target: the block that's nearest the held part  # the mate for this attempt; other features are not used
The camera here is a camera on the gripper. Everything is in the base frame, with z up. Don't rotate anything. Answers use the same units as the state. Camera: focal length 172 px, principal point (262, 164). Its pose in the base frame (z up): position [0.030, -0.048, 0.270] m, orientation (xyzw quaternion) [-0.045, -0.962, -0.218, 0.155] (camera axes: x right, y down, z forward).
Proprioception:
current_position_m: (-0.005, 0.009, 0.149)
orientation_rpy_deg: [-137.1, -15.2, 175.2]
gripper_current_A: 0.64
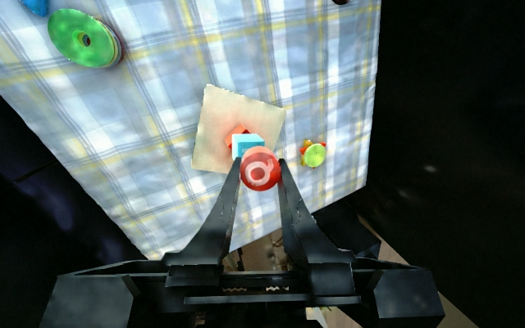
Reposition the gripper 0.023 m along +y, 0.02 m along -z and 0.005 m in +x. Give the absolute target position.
(0.000, 0.032, 0.129)
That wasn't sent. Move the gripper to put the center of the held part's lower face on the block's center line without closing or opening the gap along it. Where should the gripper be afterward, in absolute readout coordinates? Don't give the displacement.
(-0.005, 0.012, 0.149)
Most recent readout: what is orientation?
[-137.1, -15.2, 175.2]
